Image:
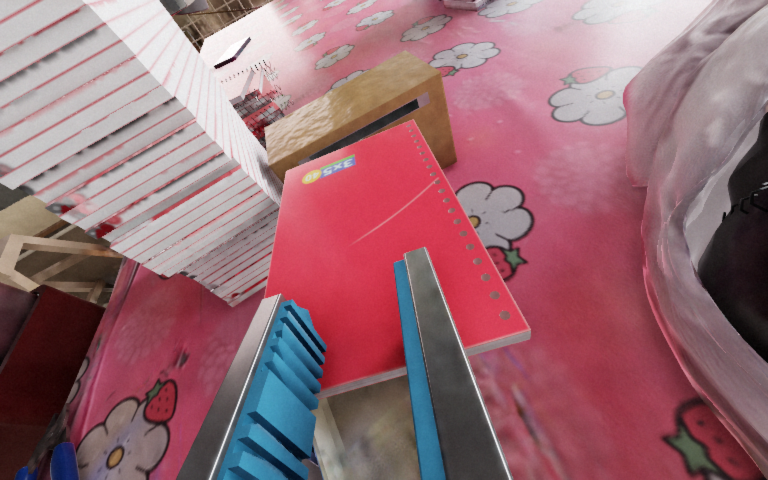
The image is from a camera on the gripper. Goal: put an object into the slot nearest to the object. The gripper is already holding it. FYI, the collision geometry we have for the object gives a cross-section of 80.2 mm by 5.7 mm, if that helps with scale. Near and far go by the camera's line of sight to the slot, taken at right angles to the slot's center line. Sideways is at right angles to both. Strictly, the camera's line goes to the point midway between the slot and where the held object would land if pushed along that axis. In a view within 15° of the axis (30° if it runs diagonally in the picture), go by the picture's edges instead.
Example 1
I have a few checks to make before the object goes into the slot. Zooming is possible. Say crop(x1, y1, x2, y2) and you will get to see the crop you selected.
crop(180, 0, 610, 430)
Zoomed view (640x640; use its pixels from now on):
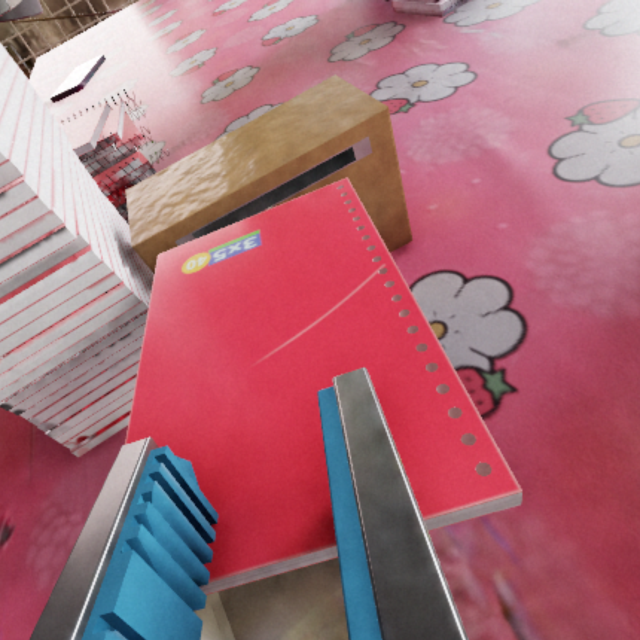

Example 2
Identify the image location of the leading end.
(252, 223)

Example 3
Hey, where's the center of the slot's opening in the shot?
(274, 196)

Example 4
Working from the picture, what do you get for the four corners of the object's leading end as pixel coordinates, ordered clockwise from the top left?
(157, 254), (347, 177), (351, 190), (165, 265)

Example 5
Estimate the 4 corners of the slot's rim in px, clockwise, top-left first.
(191, 233), (352, 146), (356, 160), (199, 245)

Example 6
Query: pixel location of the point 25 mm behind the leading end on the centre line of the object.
(257, 257)

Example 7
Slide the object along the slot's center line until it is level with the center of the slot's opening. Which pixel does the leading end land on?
(237, 195)

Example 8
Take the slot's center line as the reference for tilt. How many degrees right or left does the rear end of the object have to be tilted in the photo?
9° right.

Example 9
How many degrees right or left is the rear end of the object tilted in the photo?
9° left.

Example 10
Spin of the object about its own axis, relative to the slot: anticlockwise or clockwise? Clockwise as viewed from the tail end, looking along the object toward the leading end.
Clockwise

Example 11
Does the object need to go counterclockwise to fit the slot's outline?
Yes

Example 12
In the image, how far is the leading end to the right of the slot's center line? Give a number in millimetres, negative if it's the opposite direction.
-13.4

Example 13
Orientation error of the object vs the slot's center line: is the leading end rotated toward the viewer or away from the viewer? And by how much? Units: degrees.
5 degrees away

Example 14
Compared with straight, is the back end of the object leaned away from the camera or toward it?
Toward the camera

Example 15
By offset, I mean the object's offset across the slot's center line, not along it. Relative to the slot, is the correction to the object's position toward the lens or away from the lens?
Away from the lens

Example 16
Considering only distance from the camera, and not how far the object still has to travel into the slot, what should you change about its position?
Move it farther from the camera

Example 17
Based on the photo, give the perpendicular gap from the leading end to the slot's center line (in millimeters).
16.6
